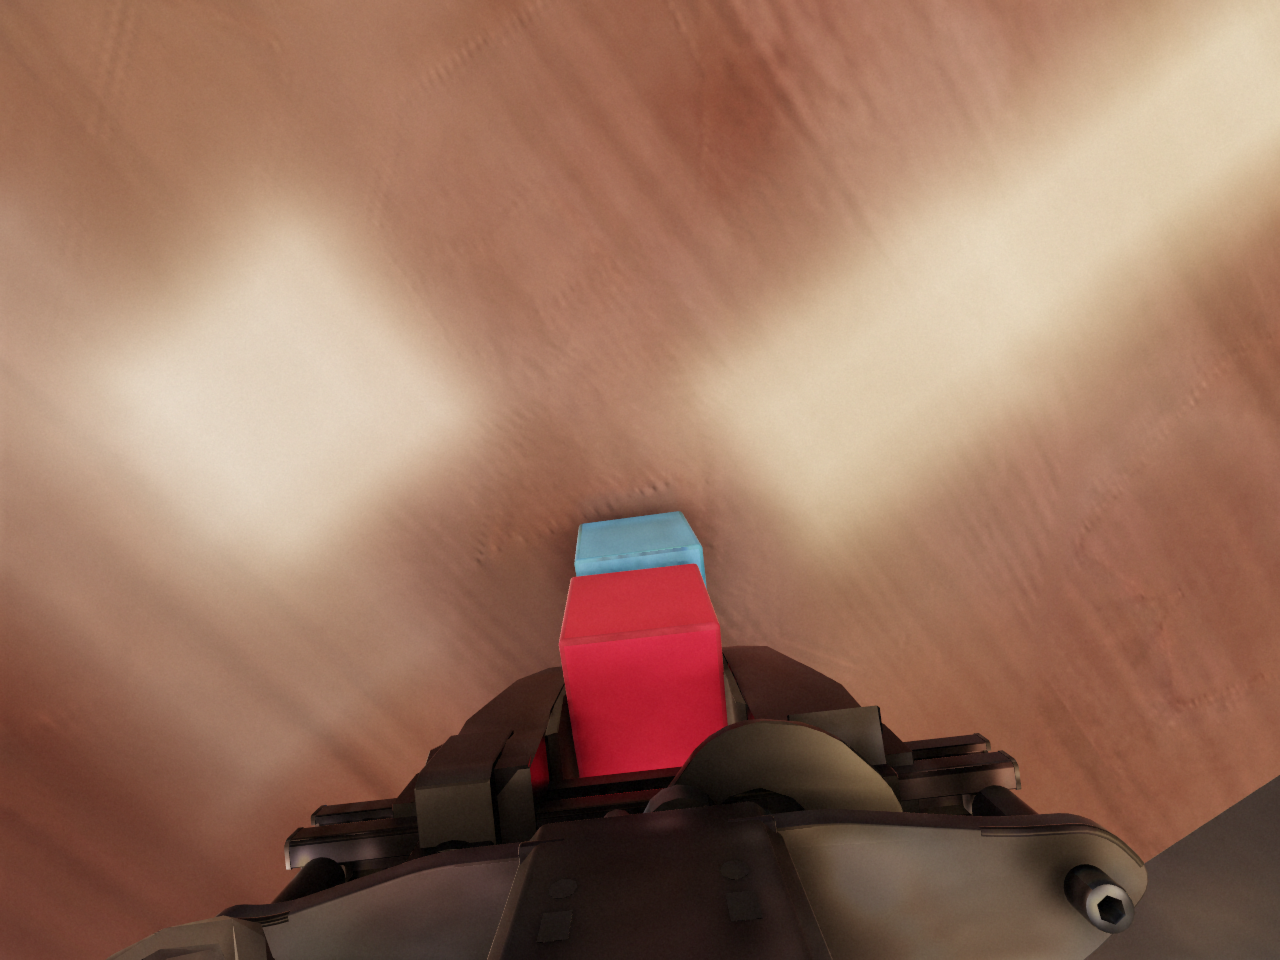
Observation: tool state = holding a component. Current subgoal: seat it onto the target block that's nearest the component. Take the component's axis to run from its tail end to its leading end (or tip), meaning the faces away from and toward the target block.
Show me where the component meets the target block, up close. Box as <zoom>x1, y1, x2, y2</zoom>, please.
<zoom>380, 420, 900, 940</zoom>
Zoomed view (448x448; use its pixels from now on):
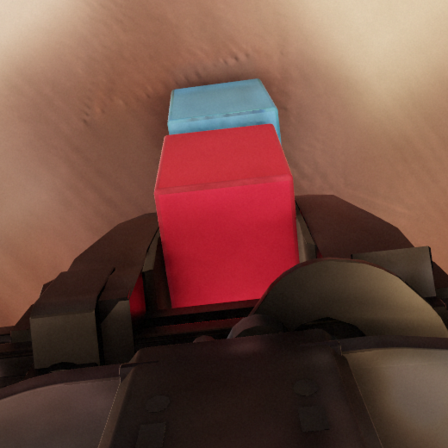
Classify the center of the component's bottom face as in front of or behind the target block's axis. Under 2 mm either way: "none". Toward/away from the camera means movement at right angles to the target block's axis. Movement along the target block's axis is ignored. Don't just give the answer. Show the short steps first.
Leading end at (231, 233), target block at (236, 217)
Gap along the axis ≈ 1.5 mm
Pushed straight on, it lands at (230, 230)
Its miss has a component of 11.5 px away from the viewer
Scale that way ≈ 3.3 px/mm
Offset = 11.5 / 3.3 = 3.5 mm
=> Behind
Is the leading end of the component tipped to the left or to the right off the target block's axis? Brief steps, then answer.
Leading end at (231, 233)
20 mm back along its center line: (235, 282)
If it were straight, that would be at (238, 282)
The difference has a component of 3.1 px to the left
At about 4.33 px/mm, that's 3.1 / 4.33 = 0.7 mm
Its tail end leans asin(0.7 / 20) = 2° that way, so its leading end points to the right
=> Right
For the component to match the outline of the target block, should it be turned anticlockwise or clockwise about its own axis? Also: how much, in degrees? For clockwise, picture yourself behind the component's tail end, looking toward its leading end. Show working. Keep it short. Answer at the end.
Across its leading end, its midline runs from (178, 239) to (283, 227)
Matched to the target block, that would run from (178, 239) to (283, 226)
So it's rolled about 1° clockwise
=> 1° anticlockwise
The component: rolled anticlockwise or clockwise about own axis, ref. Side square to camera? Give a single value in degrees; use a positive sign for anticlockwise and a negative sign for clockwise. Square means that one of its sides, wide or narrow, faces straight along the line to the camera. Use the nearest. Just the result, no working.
2
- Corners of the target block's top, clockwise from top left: (165, 121), (278, 104), (299, 303), (197, 319)
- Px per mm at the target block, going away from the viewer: 3.3
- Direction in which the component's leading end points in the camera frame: [-0.03, -0.24, 0.97]
